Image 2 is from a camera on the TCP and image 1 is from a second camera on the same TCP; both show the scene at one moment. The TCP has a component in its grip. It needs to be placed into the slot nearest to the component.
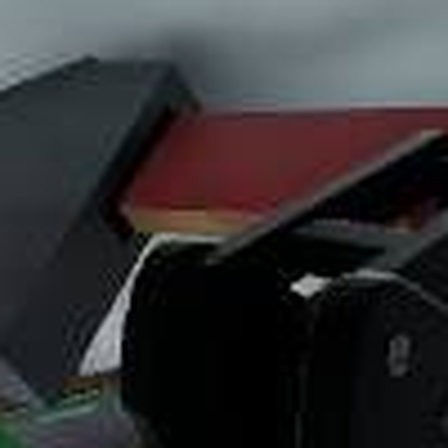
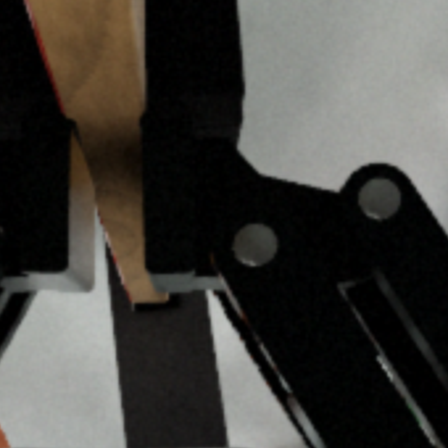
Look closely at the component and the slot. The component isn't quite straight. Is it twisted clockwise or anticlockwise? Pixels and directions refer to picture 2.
clockwise
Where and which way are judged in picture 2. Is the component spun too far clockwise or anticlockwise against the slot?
clockwise
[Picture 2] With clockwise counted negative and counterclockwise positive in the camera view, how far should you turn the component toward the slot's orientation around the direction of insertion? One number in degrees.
+6°
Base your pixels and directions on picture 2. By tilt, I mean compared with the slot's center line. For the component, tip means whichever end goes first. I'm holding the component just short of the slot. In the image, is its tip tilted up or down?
Down
